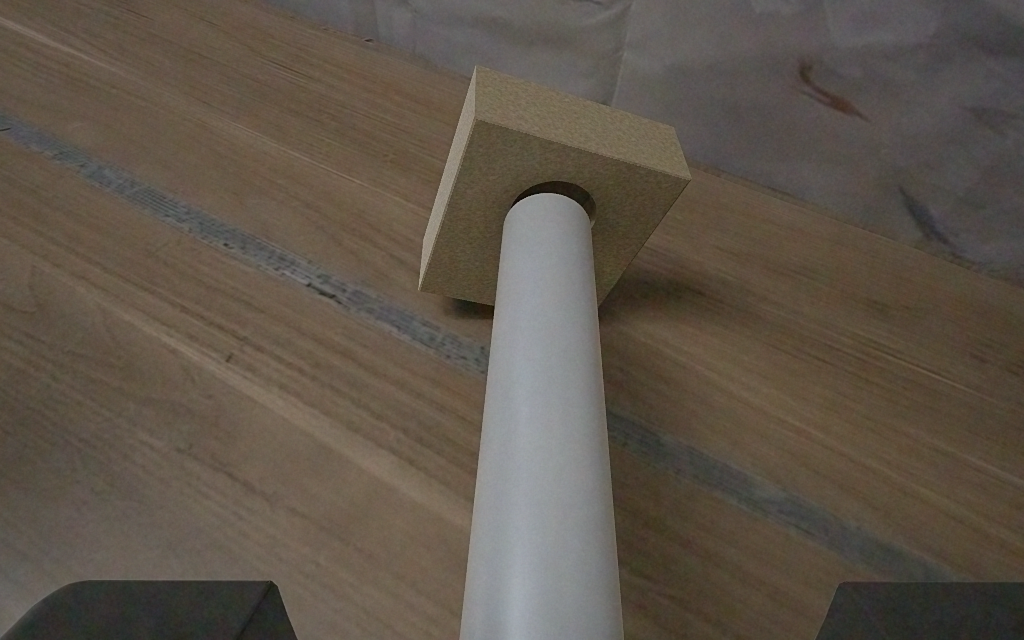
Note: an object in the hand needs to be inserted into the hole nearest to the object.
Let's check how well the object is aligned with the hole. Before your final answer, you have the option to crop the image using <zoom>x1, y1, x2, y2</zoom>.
<zoom>330, 160, 760, 590</zoom>
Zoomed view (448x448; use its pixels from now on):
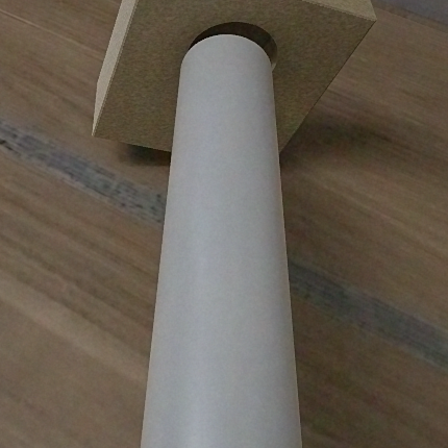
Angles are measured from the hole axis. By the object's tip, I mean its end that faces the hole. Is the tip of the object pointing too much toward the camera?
No
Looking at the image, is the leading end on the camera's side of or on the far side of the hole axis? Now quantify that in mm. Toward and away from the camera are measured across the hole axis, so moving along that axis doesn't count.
2.8 mm to the camera's side
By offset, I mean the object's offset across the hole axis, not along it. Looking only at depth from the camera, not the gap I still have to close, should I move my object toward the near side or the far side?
Toward the far side.
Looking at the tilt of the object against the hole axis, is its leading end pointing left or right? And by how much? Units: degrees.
3.5° right
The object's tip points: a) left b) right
b
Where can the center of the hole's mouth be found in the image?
(232, 58)
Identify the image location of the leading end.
(225, 71)
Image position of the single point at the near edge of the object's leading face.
(222, 32)
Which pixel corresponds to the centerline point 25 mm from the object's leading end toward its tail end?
(225, 106)
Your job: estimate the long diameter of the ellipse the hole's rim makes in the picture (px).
92
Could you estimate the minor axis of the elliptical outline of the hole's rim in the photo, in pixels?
69
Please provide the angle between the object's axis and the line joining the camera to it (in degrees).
35.7
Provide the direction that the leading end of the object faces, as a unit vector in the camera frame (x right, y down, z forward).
[0.05, -0.71, 0.71]
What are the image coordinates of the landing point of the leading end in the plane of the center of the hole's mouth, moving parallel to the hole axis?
(224, 55)
